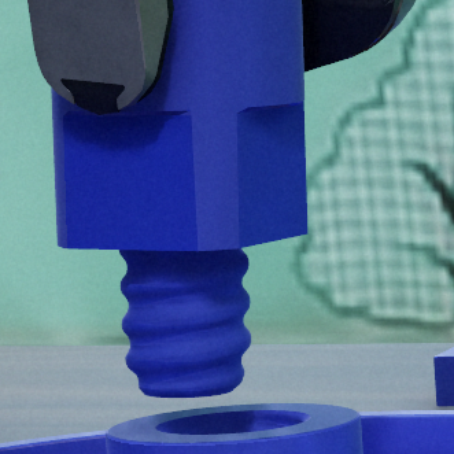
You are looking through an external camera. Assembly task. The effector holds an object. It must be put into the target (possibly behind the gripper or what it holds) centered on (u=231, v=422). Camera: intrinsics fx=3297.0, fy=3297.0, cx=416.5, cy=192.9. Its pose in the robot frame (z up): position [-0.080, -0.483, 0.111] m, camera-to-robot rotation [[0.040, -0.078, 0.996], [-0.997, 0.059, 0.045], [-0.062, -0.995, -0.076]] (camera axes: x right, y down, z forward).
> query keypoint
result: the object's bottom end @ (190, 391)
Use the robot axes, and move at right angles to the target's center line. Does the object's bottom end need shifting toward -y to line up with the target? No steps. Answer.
Yes

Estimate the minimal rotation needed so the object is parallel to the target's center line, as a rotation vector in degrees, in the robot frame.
[-2, 0, 0]

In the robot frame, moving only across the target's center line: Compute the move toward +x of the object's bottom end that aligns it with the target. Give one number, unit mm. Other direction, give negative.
-3.1

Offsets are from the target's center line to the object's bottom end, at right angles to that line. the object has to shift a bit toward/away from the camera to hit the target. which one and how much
toward, 3.8 mm

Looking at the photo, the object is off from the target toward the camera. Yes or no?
No

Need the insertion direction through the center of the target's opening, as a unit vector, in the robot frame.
[0.00, 0.00, -1.00]
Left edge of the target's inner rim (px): (155, 427)
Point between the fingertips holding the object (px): (173, 113)
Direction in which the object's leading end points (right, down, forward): [0.03, 1.00, 0.08]
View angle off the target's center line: 82 degrees
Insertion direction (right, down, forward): [0.06, 1.00, 0.08]
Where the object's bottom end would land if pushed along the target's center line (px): (192, 421)
